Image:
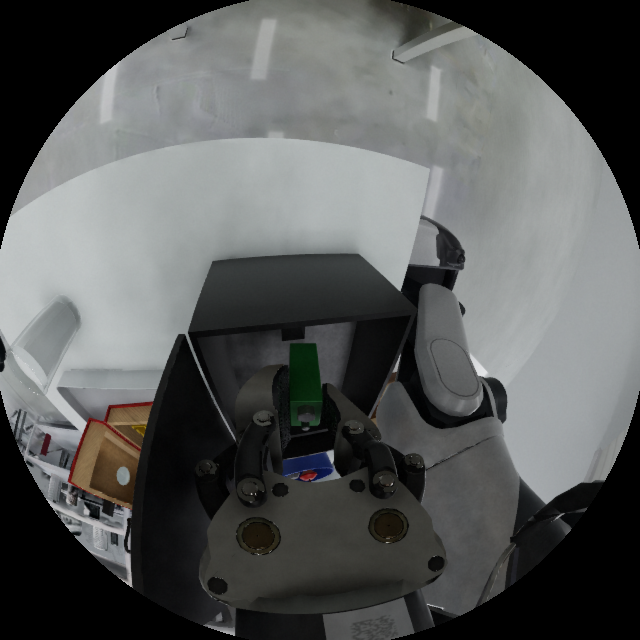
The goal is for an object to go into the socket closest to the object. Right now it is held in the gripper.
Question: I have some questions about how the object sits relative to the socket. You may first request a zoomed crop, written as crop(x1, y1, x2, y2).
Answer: crop(240, 260, 440, 460)
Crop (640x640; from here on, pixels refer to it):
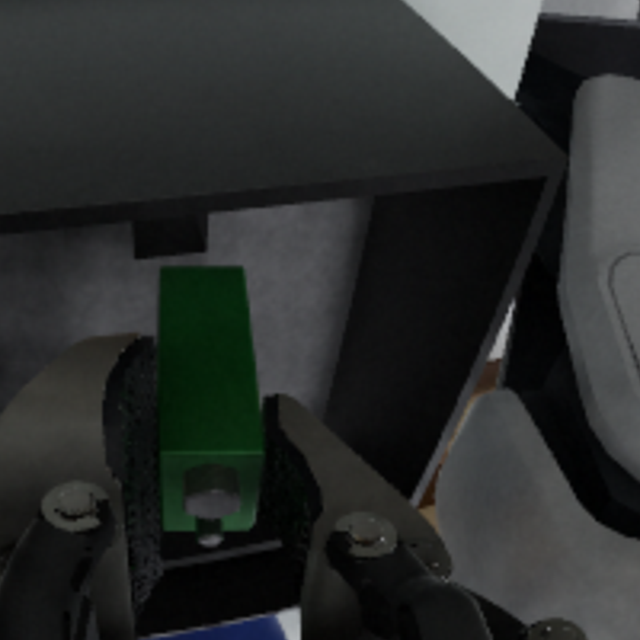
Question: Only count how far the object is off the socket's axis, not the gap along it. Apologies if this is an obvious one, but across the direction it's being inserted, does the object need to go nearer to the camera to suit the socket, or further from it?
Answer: nearer
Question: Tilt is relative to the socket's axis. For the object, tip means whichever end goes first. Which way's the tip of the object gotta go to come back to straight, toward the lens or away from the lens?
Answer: Toward
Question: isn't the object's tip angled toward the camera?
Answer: no
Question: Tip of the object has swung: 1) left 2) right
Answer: 2
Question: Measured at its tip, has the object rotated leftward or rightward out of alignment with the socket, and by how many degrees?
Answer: Rightward, 10°
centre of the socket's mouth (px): (170, 211)
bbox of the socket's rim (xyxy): [129, 158, 211, 260]
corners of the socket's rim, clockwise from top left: (129, 165), (211, 158), (207, 252), (133, 260)
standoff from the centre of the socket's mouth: 35.8 mm
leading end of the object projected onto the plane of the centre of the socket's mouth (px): (172, 216)
